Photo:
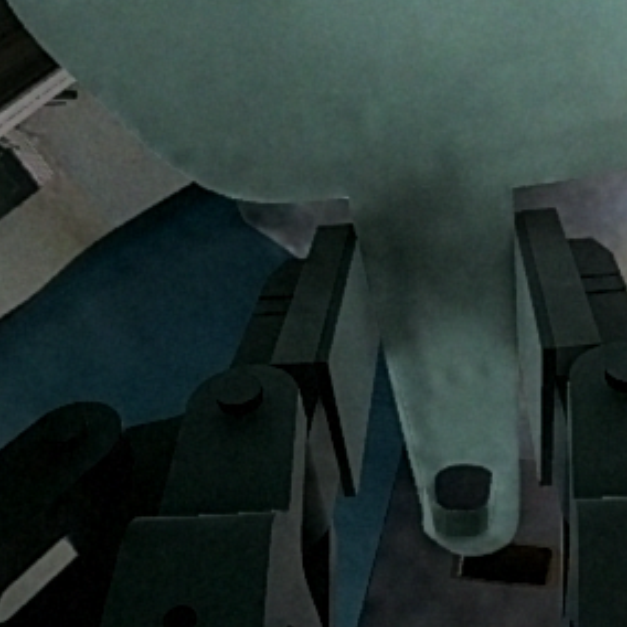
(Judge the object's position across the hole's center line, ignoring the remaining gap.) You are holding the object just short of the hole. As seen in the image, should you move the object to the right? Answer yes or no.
Yes
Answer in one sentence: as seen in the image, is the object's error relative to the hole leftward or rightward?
Its error is leftward.
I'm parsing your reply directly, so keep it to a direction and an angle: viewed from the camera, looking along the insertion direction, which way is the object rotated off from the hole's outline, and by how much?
counterclockwise 7.5°
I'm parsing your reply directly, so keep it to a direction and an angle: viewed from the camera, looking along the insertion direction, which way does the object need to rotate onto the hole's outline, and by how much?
clockwise 7.5°
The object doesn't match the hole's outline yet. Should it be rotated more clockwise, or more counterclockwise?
It should be rotated more clockwise.
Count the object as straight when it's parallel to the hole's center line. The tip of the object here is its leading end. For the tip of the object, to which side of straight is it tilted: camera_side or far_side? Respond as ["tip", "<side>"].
["tip", "camera_side"]
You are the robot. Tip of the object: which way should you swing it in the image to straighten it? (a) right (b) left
b
